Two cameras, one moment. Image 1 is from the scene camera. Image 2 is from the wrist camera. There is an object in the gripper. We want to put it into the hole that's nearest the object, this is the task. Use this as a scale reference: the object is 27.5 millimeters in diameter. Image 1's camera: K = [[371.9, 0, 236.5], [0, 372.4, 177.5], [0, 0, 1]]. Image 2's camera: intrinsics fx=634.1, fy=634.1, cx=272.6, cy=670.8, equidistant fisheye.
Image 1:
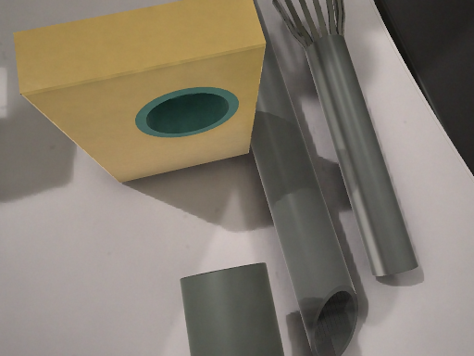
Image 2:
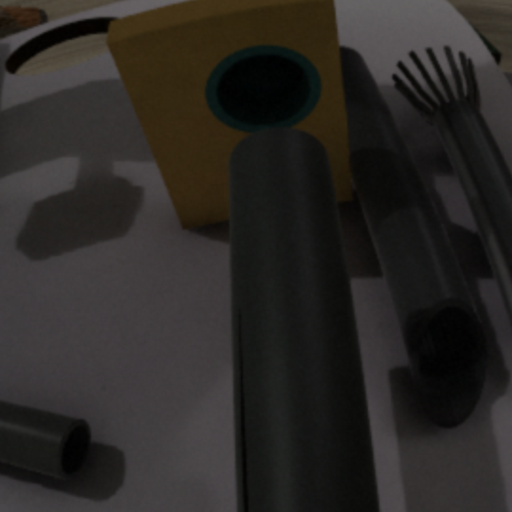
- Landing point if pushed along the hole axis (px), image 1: [184, 106]
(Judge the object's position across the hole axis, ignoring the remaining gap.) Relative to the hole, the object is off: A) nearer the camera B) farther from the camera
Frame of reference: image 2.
A
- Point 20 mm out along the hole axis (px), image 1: [199, 164]
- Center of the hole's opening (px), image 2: [263, 90]
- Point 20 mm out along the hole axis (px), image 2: [269, 118]
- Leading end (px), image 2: [278, 164]
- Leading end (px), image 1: [223, 270]
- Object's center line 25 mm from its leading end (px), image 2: [284, 219]
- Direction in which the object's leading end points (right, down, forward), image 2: [-0.05, -0.99, 0.13]
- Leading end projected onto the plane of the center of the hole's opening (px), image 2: [258, 74]
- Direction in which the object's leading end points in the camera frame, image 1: [-0.18, -0.95, 0.26]
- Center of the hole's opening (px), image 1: [188, 115]
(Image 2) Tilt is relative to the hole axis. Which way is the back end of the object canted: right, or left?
It's canted left.
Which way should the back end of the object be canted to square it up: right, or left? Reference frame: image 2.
It should be canted right.
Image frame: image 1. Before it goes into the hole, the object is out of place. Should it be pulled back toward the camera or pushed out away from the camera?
Pushed out
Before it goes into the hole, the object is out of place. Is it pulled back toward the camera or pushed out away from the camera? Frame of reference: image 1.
Pulled back
